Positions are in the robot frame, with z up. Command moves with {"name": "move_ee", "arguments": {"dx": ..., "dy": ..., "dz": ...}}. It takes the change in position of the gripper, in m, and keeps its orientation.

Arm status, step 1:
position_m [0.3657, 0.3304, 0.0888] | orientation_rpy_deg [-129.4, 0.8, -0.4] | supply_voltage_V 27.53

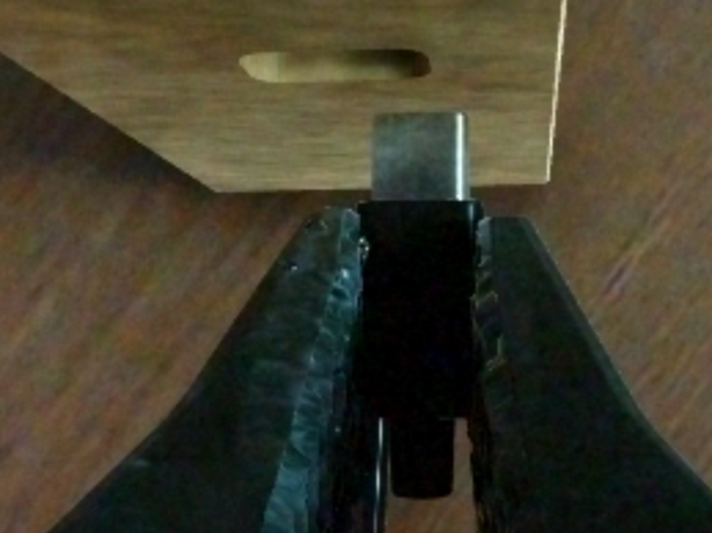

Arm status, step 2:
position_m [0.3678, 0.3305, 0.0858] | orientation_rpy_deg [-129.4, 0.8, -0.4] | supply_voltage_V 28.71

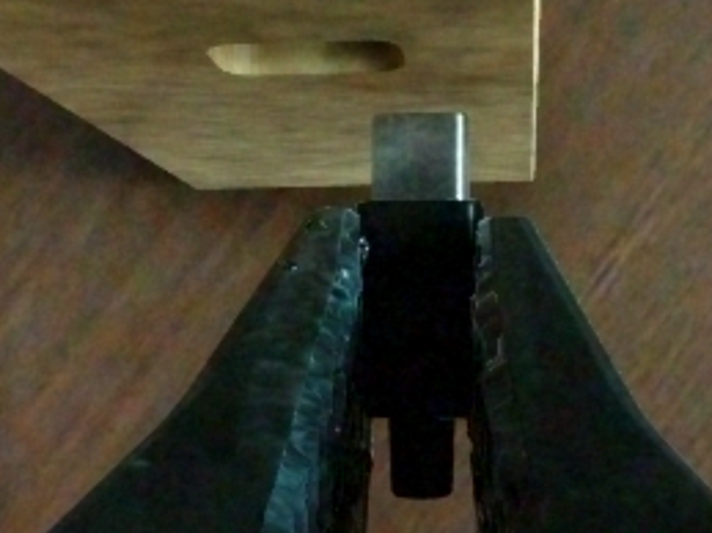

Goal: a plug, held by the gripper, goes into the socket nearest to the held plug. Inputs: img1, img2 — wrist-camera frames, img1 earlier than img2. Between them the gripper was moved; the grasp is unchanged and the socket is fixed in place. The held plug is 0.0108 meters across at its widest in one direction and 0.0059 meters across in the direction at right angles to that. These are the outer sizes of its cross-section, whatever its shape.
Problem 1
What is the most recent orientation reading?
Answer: [-129.4, 0.8, -0.4]

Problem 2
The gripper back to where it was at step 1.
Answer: {"name": "move_ee", "arguments": {"dx": -0.0021, "dy": -0.0001, "dz": 0.0030}}
